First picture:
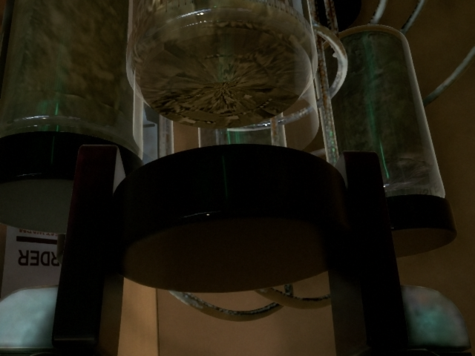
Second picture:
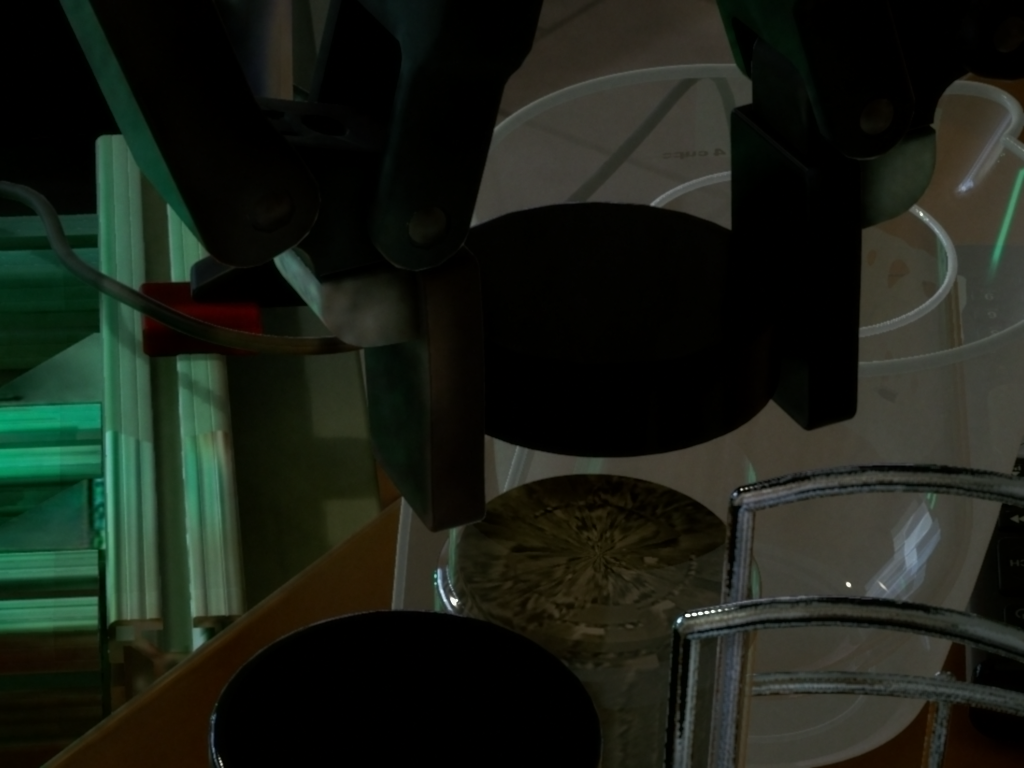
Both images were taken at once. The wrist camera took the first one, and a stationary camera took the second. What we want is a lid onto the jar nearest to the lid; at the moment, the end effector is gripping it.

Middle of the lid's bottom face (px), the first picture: (229, 202)
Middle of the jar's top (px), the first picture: (223, 88)
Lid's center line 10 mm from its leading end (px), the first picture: (233, 250)
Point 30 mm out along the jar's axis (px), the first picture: (231, 214)
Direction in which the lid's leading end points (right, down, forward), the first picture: [-0.07, -0.89, 0.46]
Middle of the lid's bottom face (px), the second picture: (600, 366)
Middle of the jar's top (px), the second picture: (599, 554)
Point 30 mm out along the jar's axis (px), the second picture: (610, 362)
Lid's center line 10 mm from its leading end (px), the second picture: (602, 296)
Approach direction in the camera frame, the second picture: [-0.03, 0.83, 0.55]
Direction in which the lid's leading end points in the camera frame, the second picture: [-0.01, 0.87, 0.50]
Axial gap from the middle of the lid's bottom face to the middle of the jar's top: 28.2 mm
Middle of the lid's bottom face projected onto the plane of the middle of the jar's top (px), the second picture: (590, 546)
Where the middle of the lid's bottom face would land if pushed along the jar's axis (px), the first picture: (222, 83)

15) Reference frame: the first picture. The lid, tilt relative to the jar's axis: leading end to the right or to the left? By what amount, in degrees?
0.6° left

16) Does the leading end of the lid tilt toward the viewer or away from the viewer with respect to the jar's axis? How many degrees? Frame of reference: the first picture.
3.6° away

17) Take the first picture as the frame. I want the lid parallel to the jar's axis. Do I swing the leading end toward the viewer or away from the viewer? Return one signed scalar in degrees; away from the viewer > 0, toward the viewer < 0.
-3.6

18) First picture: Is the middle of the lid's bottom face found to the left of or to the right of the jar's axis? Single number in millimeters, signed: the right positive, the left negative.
-0.2

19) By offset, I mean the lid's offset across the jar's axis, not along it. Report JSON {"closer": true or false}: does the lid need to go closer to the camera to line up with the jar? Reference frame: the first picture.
{"closer": false}

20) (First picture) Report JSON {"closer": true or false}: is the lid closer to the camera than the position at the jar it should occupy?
{"closer": true}

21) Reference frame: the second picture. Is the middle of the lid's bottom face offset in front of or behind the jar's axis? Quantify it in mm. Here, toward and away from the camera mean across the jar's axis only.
1.6 mm behind

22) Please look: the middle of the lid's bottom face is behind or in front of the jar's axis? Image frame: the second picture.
Behind
